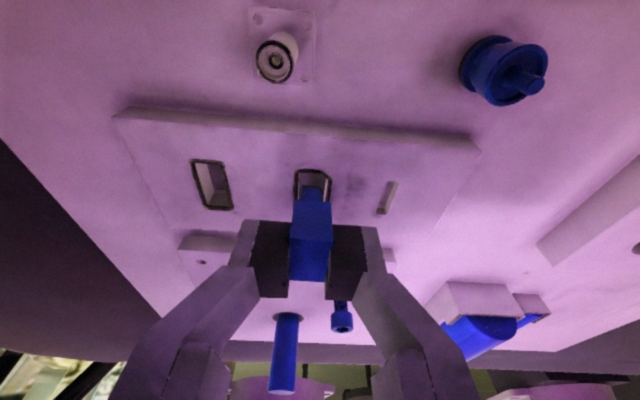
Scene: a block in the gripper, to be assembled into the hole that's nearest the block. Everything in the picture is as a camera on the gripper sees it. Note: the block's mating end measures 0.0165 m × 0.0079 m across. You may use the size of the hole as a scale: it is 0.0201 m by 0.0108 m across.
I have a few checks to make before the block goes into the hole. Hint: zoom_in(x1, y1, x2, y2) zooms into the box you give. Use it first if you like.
zoom_in(240, 140, 380, 280)
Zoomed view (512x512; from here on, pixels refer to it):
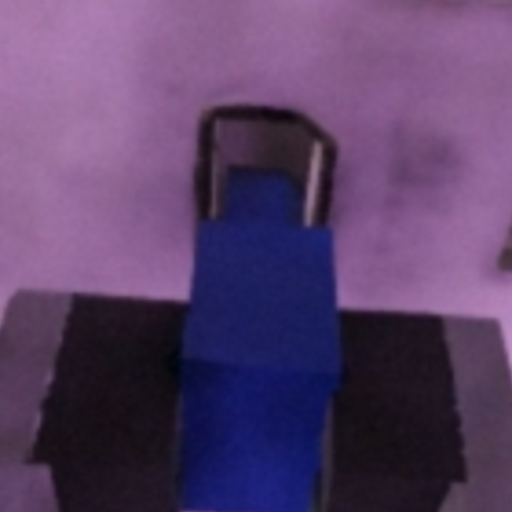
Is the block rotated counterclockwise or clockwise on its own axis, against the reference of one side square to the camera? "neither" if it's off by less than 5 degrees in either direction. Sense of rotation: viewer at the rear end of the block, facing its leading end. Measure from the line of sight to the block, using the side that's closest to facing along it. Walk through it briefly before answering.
Across its leading end, its midline runs from (222, 226) to (298, 231)
Square to the camera, that would run from (222, 227) to (298, 230)
So it's rolled about 2° clockwise
Answer: neither
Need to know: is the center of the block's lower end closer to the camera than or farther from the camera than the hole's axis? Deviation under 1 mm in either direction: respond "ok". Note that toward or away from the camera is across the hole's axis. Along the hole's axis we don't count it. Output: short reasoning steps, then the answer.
Leading end at (260, 229), hole at (262, 200)
Gap along the axis ≈ 2.4 mm
Pushed straight in, it lands at (261, 213)
Its miss has a component of 12.7 px farther from the camera
Scale that way ≈ 7.18 px/mm
Offset = 12.7 / 7.18 = 1.8 mm
Answer: Farther
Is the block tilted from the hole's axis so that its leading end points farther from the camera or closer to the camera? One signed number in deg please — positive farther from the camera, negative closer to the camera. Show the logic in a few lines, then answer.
Leading end at (260, 229)
20 mm back along its center line: (252, 386)
If it were straight, that would be at (252, 386)
The difference has a component of 0.2 px closer to the camera
At about 7.12 px/mm, that's 0.2 / 7.12 = 0.0 mm
Its rear end leans asin(0.0 / 20) = 0° that way
Answer: 0
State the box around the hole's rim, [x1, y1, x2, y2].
[209, 119, 321, 269]
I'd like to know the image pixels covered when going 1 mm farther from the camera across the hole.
7.3
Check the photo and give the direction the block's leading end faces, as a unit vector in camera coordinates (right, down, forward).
[0.00, -0.67, 0.74]
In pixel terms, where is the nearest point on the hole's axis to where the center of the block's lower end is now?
(262, 216)
